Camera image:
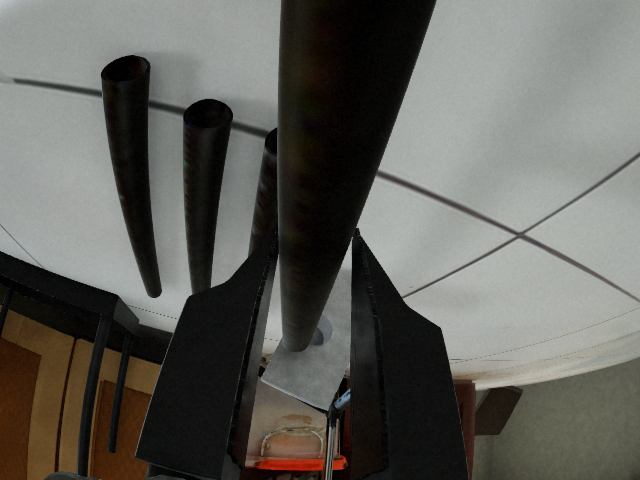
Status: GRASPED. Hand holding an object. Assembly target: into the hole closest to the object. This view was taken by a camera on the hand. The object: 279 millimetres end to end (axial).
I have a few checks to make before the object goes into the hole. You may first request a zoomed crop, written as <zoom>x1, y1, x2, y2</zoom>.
<zoom>240, 260, 370, 390</zoom>
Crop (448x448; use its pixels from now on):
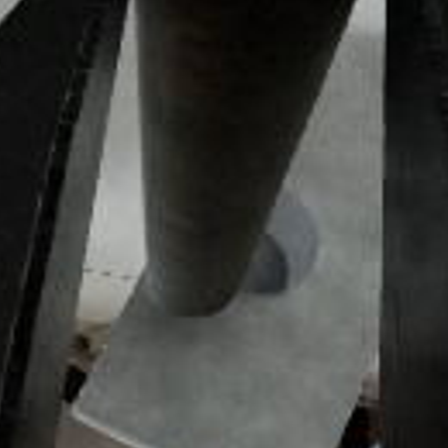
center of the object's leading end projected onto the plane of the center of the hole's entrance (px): [191, 276]

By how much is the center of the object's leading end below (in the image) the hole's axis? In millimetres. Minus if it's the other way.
+7.4

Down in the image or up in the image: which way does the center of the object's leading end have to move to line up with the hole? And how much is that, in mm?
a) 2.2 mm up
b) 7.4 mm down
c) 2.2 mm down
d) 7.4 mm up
d
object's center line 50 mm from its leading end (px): [204, 209]
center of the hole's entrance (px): [261, 241]

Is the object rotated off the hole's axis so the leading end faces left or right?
right

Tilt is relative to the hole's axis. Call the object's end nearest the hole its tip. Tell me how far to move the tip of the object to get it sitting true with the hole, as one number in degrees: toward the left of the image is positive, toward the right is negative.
3°

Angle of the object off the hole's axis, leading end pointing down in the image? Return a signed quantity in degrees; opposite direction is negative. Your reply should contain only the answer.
+1

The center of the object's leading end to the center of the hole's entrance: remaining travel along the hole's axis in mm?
Can't tell exactly from nearly end-on: roughly 0 to 11 mm. A look from the side would settle it.
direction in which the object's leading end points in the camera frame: [-0.10, 0.49, 0.87]
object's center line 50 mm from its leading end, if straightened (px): [225, 216]
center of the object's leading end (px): [193, 273]
